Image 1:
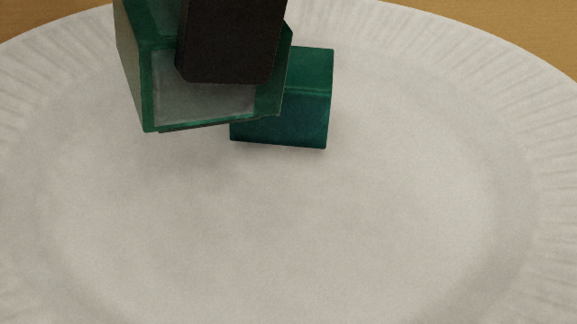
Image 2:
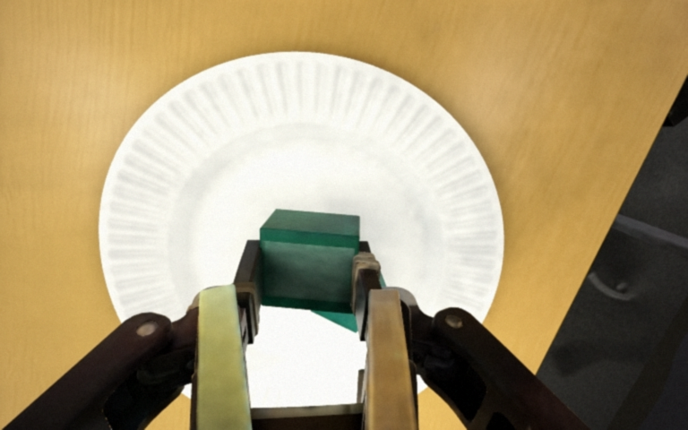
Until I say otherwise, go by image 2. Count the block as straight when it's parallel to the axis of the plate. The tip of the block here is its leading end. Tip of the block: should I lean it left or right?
Left.
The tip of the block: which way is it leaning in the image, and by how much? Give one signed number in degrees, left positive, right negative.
-6.3°
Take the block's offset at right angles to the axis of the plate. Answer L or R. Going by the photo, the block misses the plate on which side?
R
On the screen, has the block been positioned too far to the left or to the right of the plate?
It has been positioned too far to the right.
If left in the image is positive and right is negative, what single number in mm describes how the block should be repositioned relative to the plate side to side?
+6.2 mm
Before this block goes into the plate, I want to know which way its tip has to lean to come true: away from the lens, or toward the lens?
Away from the lens
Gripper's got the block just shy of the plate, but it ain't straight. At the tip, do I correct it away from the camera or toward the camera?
Away
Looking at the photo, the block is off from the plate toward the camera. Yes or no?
Yes
